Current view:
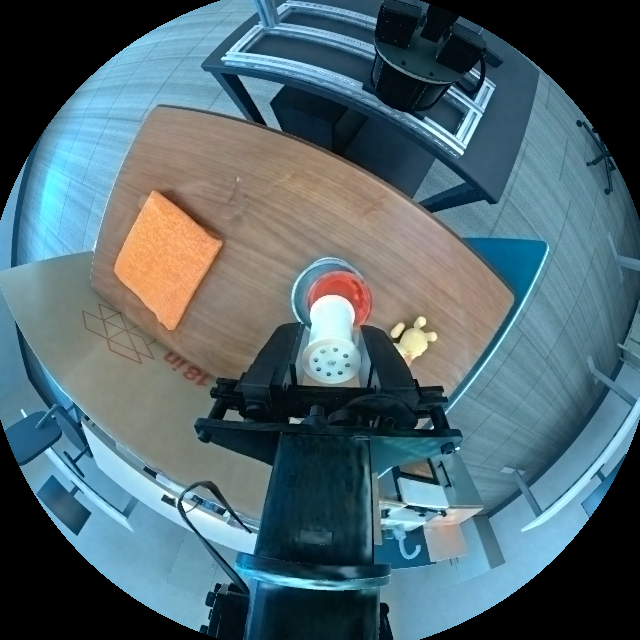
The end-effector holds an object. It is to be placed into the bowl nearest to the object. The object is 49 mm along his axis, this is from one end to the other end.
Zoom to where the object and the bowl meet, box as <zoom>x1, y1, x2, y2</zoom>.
<zoom>270, 220, 440, 390</zoom>
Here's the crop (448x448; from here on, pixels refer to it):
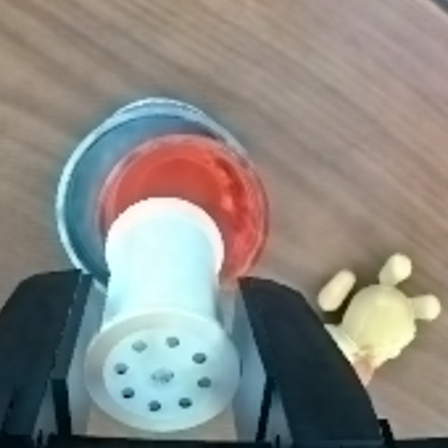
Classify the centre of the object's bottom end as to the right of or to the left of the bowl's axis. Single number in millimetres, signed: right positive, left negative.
-6
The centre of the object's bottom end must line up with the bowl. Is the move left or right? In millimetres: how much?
6 mm right
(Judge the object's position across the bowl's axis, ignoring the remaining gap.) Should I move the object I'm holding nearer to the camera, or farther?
I should move it nearer.
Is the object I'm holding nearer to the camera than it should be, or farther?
It's farther than it should be.
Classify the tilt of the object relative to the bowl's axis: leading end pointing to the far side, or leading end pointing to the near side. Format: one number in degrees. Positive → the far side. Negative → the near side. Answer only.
-11
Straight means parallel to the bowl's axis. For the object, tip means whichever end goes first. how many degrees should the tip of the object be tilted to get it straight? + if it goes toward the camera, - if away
-11°
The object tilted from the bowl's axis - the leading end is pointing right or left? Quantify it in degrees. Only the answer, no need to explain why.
2° right
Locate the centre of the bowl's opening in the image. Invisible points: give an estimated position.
(183, 222)
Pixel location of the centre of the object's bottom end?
(164, 250)
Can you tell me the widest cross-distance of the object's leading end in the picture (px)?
116
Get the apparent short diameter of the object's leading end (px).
103
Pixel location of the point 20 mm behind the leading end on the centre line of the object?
(164, 292)
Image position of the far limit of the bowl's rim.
(190, 296)
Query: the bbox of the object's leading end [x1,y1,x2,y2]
[106, 197, 222, 300]
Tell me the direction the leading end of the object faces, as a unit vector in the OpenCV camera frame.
[0.05, -0.48, 0.87]
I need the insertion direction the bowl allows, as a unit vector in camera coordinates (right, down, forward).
[0.04, -0.31, 0.95]
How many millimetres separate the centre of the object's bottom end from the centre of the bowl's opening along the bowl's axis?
Can't tell exactly from nearly end-on: roughly 9 to 26 mm. A look from the side would help.
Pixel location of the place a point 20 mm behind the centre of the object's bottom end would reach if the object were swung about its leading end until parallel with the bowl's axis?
(165, 277)
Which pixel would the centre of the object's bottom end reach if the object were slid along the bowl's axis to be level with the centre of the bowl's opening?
(164, 238)
